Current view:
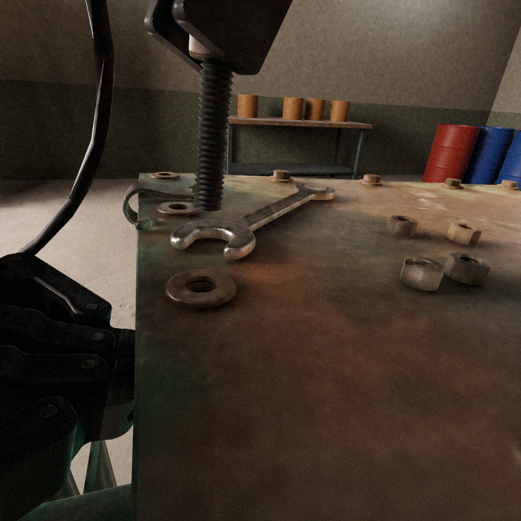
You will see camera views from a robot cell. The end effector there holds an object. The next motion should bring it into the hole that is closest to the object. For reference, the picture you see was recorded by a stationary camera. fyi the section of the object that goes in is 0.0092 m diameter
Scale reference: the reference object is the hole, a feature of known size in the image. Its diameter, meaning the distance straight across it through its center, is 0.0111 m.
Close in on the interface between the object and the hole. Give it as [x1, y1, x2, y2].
[20, 40, 330, 350]
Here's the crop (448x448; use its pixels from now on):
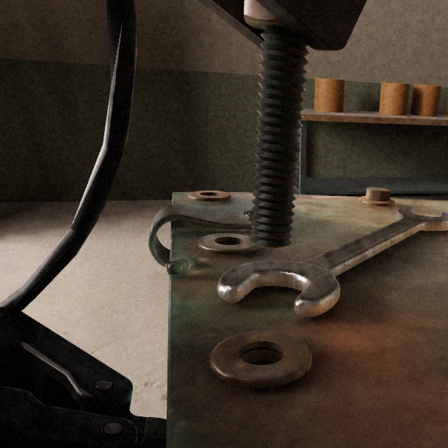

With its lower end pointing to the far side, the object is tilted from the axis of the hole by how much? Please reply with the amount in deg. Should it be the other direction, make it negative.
-1

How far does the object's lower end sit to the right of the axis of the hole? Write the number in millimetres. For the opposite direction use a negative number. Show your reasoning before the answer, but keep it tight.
Lower end at (270, 243), hole at (262, 353)
Gap along the axis ≈ 26.8 mm
Pushed straight in, it lands at (267, 351)
Its miss has a component of 5.7 px right
Scale that way ≈ 4.21 px/mm
Offset = 5.7 / 4.21 = 1.4 mm
=> +1.4

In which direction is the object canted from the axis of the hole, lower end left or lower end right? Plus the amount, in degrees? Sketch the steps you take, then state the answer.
Lower end at (270, 243)
30 mm back along its center line: (282, 91)
If it were straight, that would be at (275, 90)
The difference has a component of 6.9 px right
At about 5.35 px/mm, that's 6.9 / 5.35 = 1.3 mm
Its back end leans asin(1.3 / 30) = 2° that way, so its lower end points left
=> 2° left

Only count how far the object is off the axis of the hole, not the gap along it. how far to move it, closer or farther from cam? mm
closer, 1.0 mm
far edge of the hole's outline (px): (262, 341)
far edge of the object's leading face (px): (270, 238)
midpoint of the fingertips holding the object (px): (262, 14)
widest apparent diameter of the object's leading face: 43 px
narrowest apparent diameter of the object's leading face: 11 px
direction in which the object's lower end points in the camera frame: [-0.14, 0.90, 0.40]
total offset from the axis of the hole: 1.7 mm
